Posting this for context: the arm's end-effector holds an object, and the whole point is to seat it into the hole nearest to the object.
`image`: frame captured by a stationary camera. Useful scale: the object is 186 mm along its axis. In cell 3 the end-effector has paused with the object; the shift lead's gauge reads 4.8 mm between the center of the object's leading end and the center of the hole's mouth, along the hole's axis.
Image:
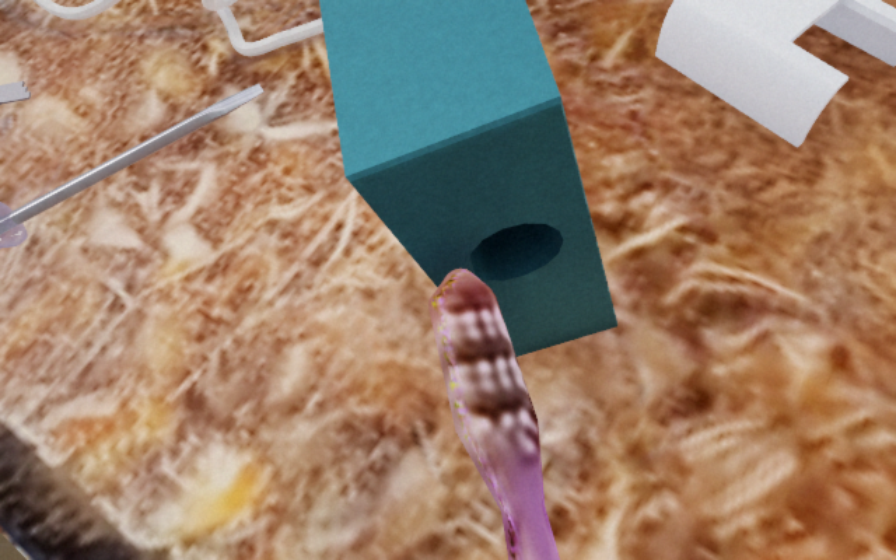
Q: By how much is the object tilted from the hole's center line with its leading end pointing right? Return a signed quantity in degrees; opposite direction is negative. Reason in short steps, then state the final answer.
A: Leading end at [456, 279]
30 mm back along its center line: [497, 448]
If it were straight, that would be at [495, 449]
The difference has a component of 2.5 px right
At about 6.55 px/mm, that's 2.5 / 6.55 = 0.4 mm
Its rear end leans asin(0.4 / 30) = 1° that way, so its leading end points left
=> -1
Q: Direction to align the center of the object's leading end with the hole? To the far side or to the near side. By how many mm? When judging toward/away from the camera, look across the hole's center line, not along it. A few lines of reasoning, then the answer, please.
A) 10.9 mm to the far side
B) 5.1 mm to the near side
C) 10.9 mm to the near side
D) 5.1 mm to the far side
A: Leading end at [456, 279], hole at [514, 254]
Gap along the axis ≈ 4.8 mm
Pushed straight in, it lands at [451, 255]
Its miss has a component of 13.8 px to the near side
Scale that way ≈ 2.72 px/mm
Offset = 13.8 / 2.72 = 5.1 mm
=> D
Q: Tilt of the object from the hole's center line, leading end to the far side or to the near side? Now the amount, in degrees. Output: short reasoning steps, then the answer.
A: If it were straight, the object would be seen about 62° from end-on
It's seen about 62° from end-on
Its rear end leans 62 - 62 = 0°
=> 0°
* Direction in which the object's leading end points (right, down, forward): [-0.20, -0.86, 0.46]
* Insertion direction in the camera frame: [-0.19, -0.86, 0.47]
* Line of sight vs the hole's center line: 61°
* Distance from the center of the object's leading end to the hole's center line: 12.1 mm
